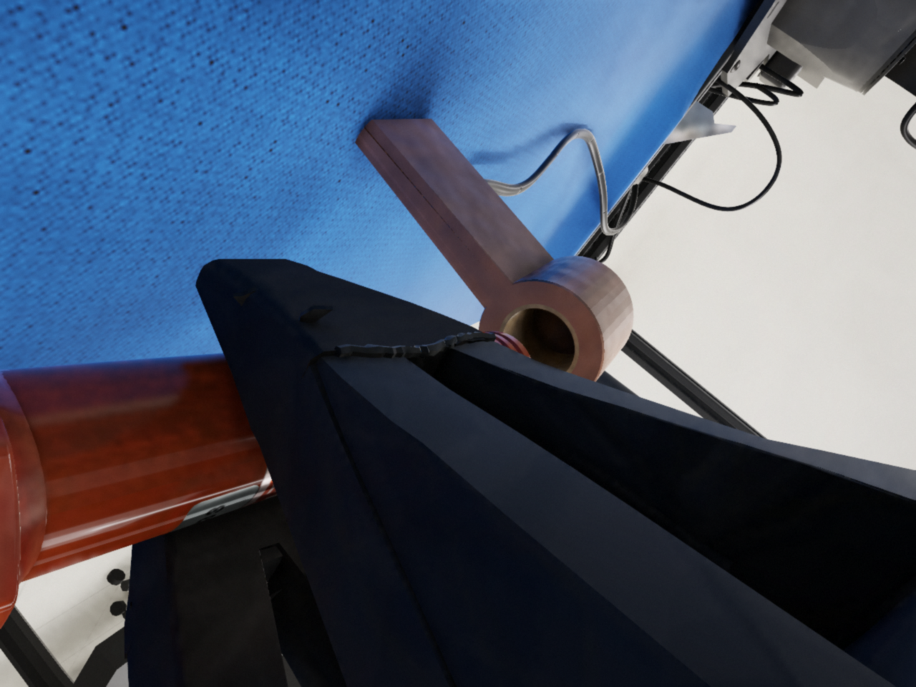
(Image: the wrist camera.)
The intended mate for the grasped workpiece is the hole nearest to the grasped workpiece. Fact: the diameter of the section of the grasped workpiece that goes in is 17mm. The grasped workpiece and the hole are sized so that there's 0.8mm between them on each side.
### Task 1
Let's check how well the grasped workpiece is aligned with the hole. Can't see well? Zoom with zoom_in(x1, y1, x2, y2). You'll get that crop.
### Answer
zoom_in(410, 150, 700, 440)
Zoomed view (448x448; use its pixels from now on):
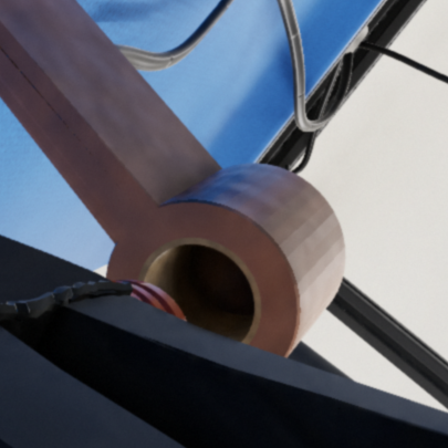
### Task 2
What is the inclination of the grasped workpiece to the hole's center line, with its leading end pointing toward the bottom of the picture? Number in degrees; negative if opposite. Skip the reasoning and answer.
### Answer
+14
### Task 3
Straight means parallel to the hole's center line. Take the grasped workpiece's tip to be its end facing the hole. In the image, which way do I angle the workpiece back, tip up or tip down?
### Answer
Tip up
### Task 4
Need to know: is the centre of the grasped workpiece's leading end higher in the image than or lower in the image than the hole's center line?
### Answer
higher
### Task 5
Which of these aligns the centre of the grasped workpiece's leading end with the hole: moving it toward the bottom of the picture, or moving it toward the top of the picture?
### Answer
down
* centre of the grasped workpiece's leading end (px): (134, 346)
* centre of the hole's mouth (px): (197, 301)
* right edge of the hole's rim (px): (254, 311)
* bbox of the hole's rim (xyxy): [142, 244, 254, 357]
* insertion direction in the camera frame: [0.46, -0.30, 0.84]
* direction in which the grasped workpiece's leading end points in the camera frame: [0.52, -0.05, 0.85]
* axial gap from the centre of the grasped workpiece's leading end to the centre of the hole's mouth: 33 mm
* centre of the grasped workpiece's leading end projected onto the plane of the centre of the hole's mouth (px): (221, 273)
